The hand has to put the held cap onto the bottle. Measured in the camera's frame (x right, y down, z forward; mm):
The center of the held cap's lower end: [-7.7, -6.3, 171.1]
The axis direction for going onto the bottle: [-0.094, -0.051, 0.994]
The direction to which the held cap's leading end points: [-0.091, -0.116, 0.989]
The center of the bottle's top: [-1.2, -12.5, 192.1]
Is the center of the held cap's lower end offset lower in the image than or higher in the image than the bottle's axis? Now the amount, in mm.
lower, 5.1 mm
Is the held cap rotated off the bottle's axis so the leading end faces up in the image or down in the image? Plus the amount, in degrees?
up, 4°
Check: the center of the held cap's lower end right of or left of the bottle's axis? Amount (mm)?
left, 8.4 mm
